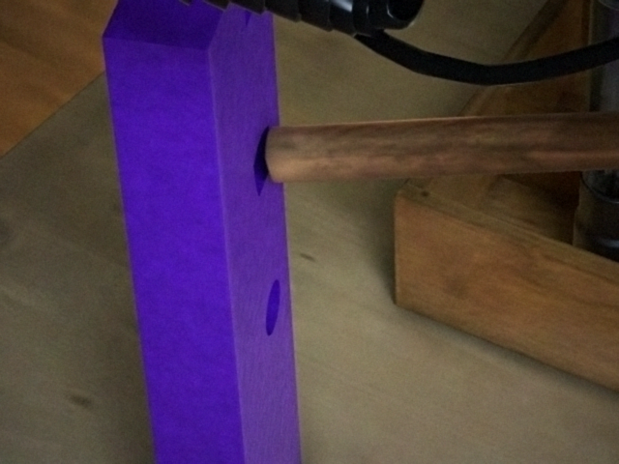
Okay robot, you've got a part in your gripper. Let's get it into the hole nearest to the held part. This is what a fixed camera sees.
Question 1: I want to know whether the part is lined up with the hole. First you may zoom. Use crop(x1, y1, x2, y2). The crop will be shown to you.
crop(230, 60, 460, 290)
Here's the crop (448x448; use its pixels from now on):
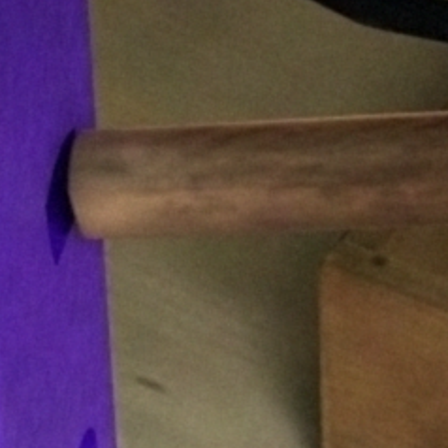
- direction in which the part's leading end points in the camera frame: [-0.98, 0.02, 0.21]
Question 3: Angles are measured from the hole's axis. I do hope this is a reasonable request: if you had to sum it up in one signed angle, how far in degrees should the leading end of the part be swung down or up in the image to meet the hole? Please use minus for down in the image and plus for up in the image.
+9°
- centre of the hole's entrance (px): (62, 196)
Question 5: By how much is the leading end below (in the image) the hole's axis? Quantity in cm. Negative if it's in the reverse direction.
-0.2
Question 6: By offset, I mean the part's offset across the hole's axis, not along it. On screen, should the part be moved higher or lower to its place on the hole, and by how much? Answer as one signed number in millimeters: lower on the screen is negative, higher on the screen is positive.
-2 mm
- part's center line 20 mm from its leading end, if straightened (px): (216, 204)
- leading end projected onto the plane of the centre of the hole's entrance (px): (64, 183)
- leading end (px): (77, 185)
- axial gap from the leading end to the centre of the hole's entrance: 0.2 cm
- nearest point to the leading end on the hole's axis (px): (76, 198)
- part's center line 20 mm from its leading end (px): (217, 181)
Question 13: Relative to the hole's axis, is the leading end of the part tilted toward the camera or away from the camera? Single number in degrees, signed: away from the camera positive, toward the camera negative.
1
